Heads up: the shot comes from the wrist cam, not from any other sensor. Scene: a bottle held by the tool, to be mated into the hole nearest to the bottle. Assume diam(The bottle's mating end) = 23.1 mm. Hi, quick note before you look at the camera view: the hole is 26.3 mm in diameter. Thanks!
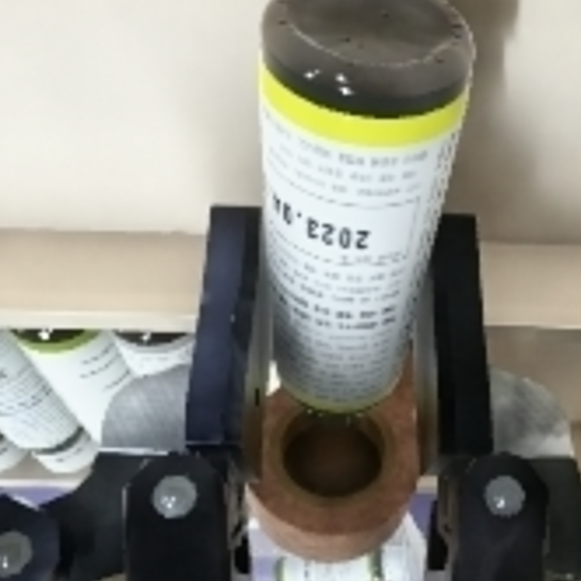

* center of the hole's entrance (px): (333, 448)
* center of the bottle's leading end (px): (335, 391)
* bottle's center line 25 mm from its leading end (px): (343, 306)
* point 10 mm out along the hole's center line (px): (334, 430)
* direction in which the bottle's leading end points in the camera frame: [-0.12, 0.52, 0.84]
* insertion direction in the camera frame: [-0.10, 0.47, 0.88]
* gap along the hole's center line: 34.0 mm
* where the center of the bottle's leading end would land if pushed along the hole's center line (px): (330, 461)
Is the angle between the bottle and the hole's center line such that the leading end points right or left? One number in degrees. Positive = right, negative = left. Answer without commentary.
-1
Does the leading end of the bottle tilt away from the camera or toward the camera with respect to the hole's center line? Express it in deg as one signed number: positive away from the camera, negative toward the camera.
-4
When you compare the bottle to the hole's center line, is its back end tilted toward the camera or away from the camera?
away
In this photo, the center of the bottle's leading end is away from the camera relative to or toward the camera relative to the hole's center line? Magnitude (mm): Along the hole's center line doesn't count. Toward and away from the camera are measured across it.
3.8 mm toward
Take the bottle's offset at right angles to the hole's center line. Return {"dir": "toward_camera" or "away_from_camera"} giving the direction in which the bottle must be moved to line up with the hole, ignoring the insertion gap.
{"dir": "away_from_camera"}
